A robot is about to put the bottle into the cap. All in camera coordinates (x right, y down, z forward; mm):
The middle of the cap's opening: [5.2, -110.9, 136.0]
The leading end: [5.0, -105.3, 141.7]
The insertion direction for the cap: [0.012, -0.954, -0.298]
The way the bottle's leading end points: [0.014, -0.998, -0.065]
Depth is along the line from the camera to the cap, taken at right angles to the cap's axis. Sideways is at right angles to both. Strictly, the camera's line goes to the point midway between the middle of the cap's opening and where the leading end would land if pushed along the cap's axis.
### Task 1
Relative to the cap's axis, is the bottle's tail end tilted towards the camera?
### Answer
yes
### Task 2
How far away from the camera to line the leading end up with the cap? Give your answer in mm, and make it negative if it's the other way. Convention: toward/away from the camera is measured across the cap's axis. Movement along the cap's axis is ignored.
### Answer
-4
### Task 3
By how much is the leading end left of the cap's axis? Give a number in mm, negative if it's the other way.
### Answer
0
